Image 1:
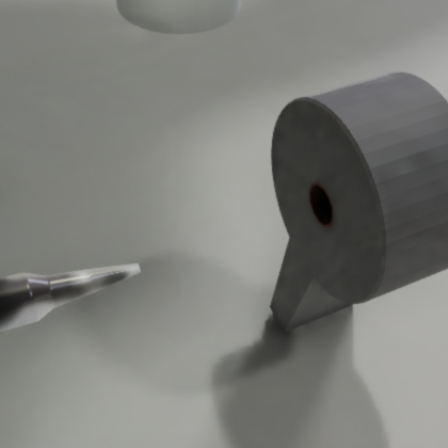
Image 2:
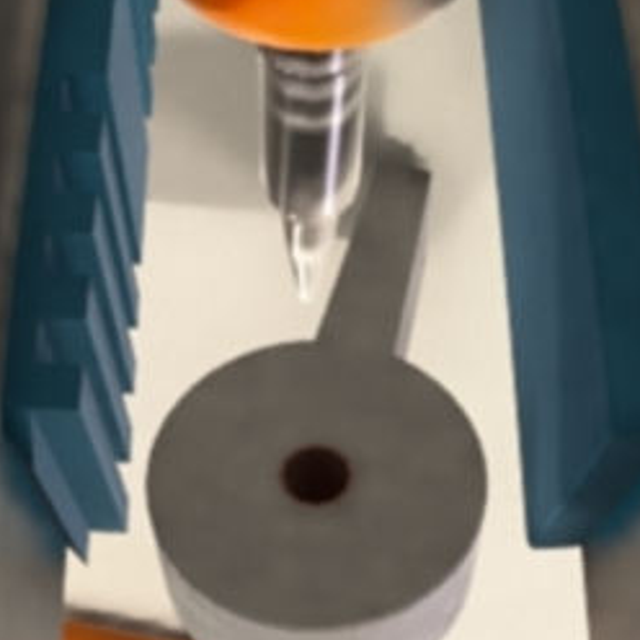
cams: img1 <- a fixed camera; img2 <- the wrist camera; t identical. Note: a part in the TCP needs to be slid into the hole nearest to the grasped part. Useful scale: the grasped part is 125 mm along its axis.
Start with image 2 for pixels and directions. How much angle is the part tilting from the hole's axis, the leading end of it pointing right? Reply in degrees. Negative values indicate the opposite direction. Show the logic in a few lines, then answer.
Leading end at (307, 294)
30 mm back along its center line: (312, 79)
If it were straight, that would be at (301, 60)
The difference has a component of 10.5 px right
At about 13.19 px/mm, that's 10.5 / 13.19 = 0.8 mm
Its back end leans asin(0.8 / 30) = 2° that way, so its leading end points left
So: -2
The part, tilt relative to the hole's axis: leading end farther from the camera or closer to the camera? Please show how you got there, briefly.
Leading end at (307, 294)
30 mm back along its center line: (312, 79)
If it were straight, that would be at (301, 60)
The difference has a component of 18.4 px closer to the camera
At about 9.24 px/mm, that's 18.4 / 9.24 = 2.0 mm
Its back end leans asin(2.0 / 30) = 4° that way, so its leading end points farther from the camera
So: Farther
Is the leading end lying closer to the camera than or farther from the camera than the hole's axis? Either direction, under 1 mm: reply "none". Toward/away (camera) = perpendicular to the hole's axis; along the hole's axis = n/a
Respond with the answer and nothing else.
none
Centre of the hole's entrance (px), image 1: (321, 205)
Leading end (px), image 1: (138, 268)
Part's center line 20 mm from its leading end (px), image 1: (12, 301)
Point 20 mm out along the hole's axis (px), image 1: (221, 238)
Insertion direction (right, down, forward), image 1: [0.87, -0.33, 0.36]
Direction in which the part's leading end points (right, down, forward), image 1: [0.88, -0.27, 0.39]
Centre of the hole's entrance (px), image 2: (316, 475)
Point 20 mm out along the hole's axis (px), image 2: (314, 380)
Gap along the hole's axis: 35.0 mm
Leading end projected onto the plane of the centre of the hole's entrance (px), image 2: (313, 476)
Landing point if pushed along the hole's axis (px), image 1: (322, 206)
